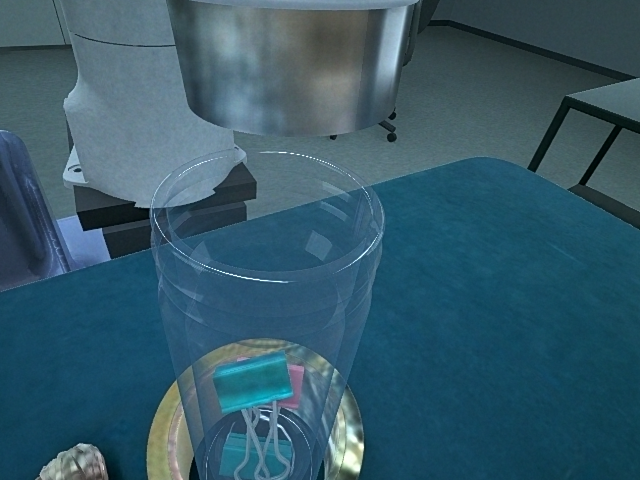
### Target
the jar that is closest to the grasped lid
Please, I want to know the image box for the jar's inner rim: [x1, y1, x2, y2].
[165, 150, 373, 270]

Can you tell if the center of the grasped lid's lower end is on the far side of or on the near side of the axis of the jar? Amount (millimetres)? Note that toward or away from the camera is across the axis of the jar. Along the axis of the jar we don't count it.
4 mm to the far side

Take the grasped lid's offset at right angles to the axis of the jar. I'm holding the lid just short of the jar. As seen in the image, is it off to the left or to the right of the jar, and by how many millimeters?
To the right, 3 mm

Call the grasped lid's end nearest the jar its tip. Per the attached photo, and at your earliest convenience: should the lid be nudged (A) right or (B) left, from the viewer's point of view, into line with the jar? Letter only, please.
B

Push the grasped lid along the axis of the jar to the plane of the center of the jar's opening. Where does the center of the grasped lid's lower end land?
(286, 190)

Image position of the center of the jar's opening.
(273, 198)

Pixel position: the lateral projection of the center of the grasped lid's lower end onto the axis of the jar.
(277, 102)

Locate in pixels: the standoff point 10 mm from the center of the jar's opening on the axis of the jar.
(274, 165)

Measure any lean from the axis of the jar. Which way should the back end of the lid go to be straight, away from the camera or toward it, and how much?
Toward the camera, 2 degrees.

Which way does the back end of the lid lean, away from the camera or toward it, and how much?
Away from the camera, 2 degrees.

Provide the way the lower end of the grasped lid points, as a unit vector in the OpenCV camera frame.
[-0.04, 0.79, 0.61]

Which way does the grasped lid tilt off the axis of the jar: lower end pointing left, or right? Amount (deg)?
4° right

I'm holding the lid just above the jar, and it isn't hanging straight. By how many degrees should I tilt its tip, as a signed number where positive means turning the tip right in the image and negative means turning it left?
-4°

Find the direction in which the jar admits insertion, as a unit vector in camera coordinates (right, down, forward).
[-0.12, 0.76, 0.64]

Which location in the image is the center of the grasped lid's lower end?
(293, 96)

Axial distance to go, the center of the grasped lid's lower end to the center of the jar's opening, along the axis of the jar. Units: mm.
26 mm

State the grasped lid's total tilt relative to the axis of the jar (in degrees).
5
